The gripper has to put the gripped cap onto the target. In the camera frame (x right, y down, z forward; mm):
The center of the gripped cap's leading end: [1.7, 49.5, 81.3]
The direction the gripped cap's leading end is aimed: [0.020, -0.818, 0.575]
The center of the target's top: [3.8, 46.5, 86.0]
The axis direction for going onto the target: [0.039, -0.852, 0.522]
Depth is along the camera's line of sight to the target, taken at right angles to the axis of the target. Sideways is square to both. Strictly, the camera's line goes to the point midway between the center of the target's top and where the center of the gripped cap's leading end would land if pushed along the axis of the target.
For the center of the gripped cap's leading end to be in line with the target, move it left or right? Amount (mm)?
1.8 mm right
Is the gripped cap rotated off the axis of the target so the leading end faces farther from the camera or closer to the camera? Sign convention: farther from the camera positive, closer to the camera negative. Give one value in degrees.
+4
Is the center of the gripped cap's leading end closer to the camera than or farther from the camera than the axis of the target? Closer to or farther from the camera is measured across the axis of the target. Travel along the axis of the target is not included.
Closer
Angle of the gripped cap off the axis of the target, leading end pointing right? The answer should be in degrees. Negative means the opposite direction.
-1
